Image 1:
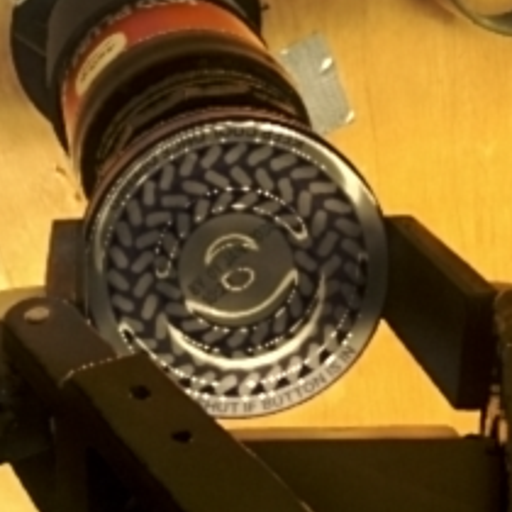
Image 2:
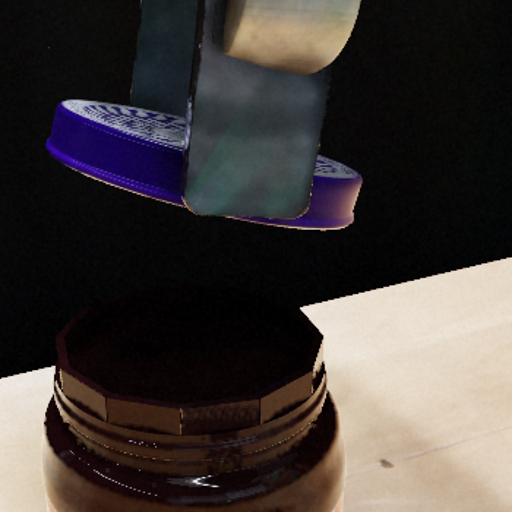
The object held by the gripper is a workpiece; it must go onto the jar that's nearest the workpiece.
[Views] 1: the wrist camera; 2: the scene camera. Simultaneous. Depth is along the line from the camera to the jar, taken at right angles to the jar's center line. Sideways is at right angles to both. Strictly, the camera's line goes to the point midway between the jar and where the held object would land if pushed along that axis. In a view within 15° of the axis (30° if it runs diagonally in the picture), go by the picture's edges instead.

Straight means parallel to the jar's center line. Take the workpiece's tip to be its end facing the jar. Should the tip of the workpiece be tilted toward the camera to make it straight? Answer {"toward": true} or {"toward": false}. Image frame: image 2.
{"toward": false}
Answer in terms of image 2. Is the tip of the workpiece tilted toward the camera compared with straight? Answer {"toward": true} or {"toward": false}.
{"toward": true}
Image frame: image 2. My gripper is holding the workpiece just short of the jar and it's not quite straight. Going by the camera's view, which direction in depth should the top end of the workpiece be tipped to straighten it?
Toward the camera
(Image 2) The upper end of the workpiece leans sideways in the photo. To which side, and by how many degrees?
Right, 16.2°
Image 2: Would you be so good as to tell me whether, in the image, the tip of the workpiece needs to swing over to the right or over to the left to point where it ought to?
It needs to swing 16.2° over to the right.
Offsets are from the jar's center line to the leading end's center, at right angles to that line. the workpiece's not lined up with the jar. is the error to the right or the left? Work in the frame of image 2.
to the right
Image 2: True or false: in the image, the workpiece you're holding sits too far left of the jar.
False
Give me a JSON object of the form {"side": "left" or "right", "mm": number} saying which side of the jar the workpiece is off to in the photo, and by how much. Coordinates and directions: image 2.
{"side": "right", "mm": 3.3}
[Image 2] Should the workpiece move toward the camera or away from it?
toward
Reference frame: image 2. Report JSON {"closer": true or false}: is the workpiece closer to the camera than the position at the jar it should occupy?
{"closer": false}
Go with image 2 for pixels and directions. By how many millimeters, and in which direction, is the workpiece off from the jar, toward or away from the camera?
6.5 mm away from the camera
